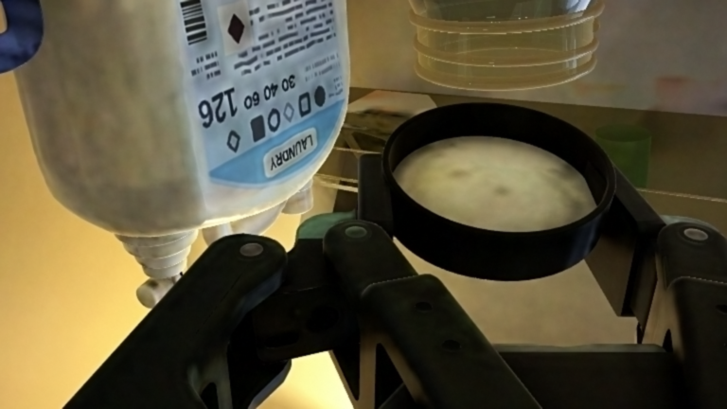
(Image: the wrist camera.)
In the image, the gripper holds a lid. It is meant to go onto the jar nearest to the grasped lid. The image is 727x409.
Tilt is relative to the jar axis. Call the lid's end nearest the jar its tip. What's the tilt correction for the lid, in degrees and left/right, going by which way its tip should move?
9° left
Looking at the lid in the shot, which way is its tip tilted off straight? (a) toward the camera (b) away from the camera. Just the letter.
a
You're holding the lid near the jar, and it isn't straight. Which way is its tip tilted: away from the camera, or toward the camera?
toward
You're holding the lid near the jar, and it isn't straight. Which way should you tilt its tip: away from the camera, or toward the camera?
away
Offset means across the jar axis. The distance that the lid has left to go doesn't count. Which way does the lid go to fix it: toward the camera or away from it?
Away from the camera, 27.3 mm.
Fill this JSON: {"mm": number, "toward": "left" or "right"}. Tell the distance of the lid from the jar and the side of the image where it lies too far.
{"mm": 1.3, "toward": "left"}
